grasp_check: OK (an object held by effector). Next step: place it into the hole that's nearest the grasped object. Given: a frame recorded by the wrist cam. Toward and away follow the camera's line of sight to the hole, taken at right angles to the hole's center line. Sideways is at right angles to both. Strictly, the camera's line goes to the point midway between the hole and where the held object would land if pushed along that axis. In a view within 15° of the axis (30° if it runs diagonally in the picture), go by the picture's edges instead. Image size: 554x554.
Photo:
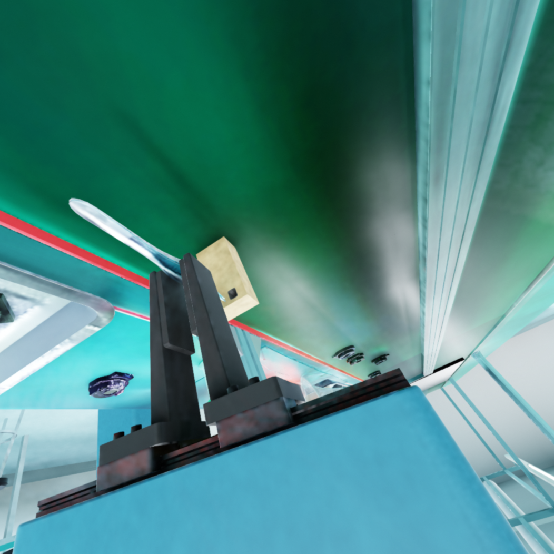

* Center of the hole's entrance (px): (232, 293)
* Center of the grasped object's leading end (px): (225, 299)
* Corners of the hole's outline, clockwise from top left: (227, 291), (234, 287), (237, 295), (230, 299)
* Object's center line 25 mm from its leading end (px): (208, 289)
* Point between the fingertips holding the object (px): (181, 273)
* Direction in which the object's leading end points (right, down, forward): [0.42, 0.44, 0.80]
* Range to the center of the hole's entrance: 19.8 cm
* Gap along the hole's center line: 1.7 mm
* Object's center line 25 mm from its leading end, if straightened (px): (206, 287)
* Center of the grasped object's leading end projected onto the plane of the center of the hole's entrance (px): (226, 300)
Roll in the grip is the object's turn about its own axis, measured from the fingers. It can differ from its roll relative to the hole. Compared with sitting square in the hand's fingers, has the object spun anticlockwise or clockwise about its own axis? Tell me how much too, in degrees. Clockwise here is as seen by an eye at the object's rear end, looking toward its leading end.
Can't tell exactly from this view: somewhere between 41.0° clockwise and 9.0° anticlockwise. I'd look again from closer, or from another side.
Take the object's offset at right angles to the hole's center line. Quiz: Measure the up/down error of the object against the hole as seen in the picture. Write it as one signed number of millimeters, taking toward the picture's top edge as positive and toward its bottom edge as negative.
-6.9 mm
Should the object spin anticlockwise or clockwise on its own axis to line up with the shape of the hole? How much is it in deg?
Can't tell exactly from this view: somewhere between 27.0° clockwise and 23.0° anticlockwise. A closer look or another angle would help.
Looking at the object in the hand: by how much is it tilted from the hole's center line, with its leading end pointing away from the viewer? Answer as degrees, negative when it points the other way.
6.0
